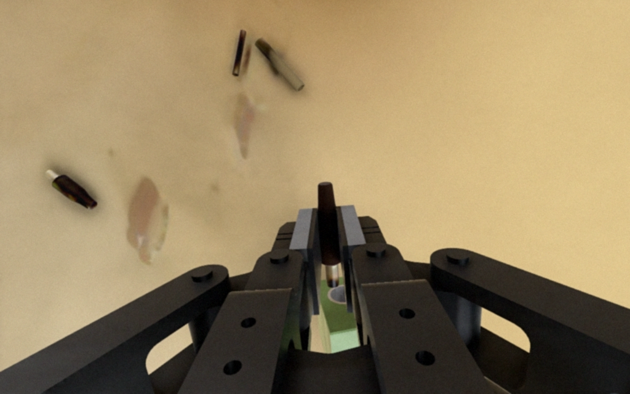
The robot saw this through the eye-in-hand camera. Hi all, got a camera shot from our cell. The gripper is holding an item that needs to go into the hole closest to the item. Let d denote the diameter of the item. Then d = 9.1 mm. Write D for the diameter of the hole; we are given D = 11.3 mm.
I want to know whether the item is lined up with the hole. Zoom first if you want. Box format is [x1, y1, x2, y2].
[250, 200, 400, 350]
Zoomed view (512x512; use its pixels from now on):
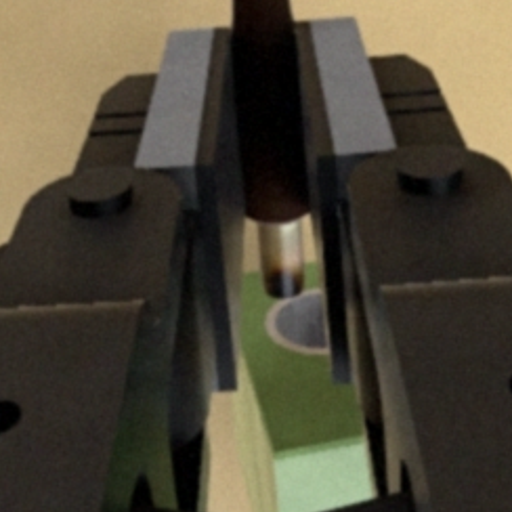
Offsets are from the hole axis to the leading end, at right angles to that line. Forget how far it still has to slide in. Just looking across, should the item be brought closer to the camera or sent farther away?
farther away
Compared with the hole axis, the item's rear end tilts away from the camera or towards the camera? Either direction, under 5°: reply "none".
none
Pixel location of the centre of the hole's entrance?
(320,319)
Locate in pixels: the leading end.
(283,287)
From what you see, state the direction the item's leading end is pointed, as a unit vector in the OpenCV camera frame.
[0.09, 0.95, 0.30]
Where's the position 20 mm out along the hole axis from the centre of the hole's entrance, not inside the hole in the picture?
(309,175)
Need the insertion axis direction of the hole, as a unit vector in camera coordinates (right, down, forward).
[0.09, 0.95, 0.30]
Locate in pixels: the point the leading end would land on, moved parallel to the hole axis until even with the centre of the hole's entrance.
(287,331)
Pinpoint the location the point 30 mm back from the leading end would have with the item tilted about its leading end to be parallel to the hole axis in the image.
(264,56)
